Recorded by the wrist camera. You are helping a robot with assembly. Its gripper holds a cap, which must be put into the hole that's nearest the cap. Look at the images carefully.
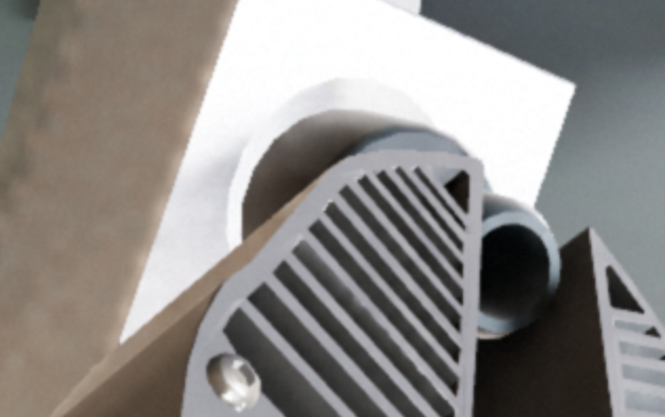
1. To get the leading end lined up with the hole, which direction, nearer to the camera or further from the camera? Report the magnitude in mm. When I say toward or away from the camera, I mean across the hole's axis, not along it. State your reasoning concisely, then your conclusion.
Leading end at [335, 215], hole at [344, 209]
Gap along the axis ≈ 4.4 mm
Pushed straight in, it lands at [311, 207]
Its miss has a component of 31.9 px nearer to the camera
Scale that way ≈ 8.77 px/mm
Offset = 31.9 / 8.77 = 3.6 mm
Answer: 3.6 mm further

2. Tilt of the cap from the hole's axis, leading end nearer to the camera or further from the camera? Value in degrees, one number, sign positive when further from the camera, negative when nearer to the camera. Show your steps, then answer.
If it were straight, the cap would be seen about 33° from end-on
It's seen about 28° from end-on
Its rear end leans 33 - 28 = 5° nearer to the camera, so its leading end points further from the camera
Answer: 5

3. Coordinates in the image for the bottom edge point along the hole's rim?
[302, 336]

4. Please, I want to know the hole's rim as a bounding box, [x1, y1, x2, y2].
[227, 77, 454, 339]

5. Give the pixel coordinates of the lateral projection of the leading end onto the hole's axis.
[368, 217]

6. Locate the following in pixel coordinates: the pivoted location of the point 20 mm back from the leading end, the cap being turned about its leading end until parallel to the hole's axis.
[457, 255]
